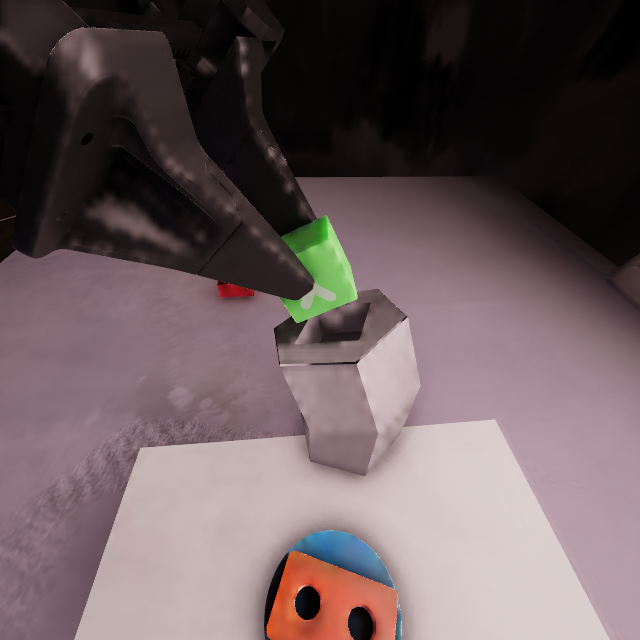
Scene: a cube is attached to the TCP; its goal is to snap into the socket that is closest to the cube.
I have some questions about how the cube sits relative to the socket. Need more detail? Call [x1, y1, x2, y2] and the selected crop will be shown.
[210, 190, 390, 370]
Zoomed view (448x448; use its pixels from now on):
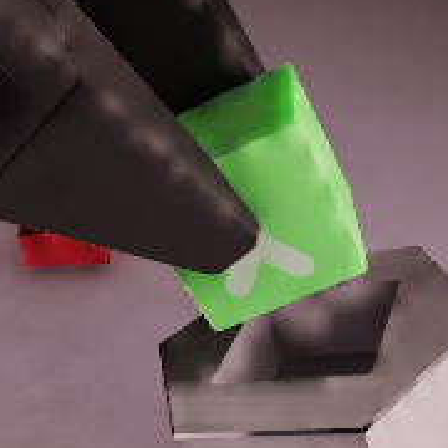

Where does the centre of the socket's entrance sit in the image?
[308, 329]

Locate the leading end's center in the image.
[287, 260]

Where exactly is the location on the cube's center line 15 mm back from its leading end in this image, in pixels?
[248, 189]

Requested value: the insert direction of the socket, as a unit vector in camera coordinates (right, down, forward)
[0.29, 0.82, 0.48]

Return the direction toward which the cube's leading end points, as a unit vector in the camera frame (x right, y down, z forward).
[0.43, 0.72, 0.54]

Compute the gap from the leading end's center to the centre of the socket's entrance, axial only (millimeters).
14.9

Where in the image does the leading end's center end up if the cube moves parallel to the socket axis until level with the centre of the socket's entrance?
[310, 330]

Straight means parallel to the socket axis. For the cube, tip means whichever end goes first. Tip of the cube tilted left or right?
Right

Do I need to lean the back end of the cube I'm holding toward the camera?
No.

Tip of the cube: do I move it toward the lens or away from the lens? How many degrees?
Toward the lens, 5°

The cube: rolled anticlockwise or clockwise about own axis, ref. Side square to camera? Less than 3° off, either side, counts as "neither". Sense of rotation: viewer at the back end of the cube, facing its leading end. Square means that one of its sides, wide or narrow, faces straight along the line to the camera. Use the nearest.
clockwise

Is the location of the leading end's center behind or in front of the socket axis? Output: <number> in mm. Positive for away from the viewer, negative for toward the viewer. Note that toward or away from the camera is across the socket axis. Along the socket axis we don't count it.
-0.5

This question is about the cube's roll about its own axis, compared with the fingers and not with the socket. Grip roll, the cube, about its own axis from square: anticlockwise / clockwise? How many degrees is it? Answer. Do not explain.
13° anticlockwise

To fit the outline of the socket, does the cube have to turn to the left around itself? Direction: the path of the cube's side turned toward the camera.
yes

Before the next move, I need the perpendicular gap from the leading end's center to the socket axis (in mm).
0.6
